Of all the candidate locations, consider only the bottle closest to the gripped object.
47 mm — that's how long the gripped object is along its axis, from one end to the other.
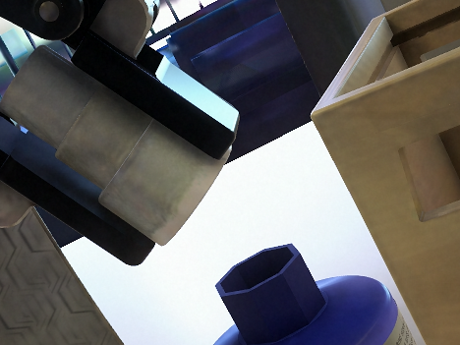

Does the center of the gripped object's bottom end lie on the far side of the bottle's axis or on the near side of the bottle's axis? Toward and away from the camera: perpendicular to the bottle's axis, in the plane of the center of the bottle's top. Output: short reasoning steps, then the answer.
Lower end at (197, 196), bottle at (256, 269)
Gap along the axis ≈ 23.4 mm
Pushed straight on, it lands at (244, 283)
Its miss has a component of 7.7 px to the near side
Scale that way ≈ 1.43 px/mm
Offset = 7.7 / 1.43 = 5.4 mm
Final answer: Near side
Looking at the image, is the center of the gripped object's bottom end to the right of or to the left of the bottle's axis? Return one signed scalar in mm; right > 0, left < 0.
-4.0
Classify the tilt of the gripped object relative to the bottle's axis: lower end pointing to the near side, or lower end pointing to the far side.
Near side
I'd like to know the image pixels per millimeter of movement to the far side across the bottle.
1.4
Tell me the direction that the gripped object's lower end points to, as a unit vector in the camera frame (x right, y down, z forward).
[0.82, 0.56, 0.10]
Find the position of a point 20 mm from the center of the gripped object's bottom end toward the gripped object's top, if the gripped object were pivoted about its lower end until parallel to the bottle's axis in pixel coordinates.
(154, 117)
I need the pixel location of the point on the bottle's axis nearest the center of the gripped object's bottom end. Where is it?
(210, 182)
